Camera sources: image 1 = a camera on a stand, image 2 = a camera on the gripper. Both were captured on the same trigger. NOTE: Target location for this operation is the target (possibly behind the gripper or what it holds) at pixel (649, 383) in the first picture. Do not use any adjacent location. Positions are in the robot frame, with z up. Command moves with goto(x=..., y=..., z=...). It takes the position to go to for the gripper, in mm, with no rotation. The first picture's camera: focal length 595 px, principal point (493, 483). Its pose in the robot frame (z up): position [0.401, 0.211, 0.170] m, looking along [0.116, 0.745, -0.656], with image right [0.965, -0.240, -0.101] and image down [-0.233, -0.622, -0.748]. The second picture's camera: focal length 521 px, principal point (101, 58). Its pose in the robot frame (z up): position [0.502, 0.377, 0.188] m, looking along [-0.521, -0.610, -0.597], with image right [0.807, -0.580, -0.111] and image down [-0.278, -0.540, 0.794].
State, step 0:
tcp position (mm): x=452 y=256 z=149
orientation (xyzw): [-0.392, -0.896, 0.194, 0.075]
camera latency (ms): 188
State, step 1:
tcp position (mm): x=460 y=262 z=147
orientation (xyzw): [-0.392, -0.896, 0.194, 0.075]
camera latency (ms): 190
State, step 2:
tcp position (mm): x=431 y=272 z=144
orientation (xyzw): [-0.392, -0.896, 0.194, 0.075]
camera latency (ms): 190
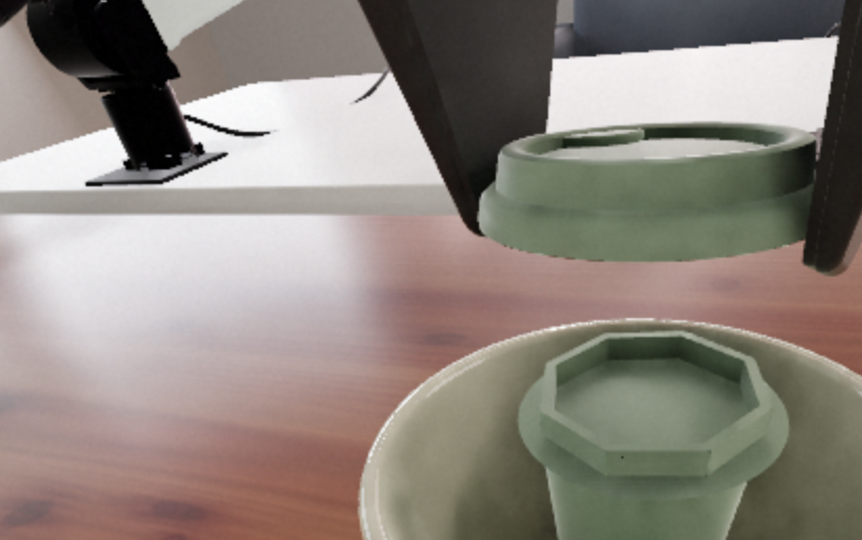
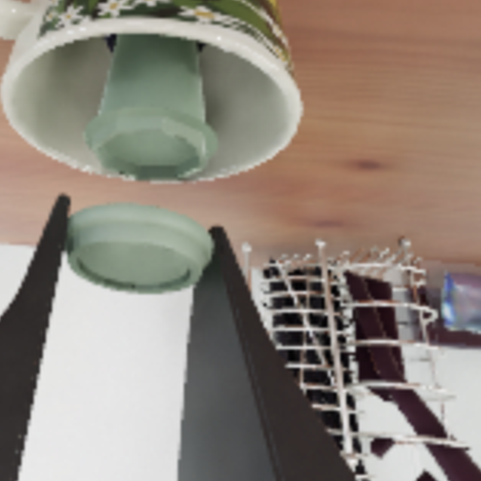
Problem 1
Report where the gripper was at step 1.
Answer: x=460 y=262 z=147

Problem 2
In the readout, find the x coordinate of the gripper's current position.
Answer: 431
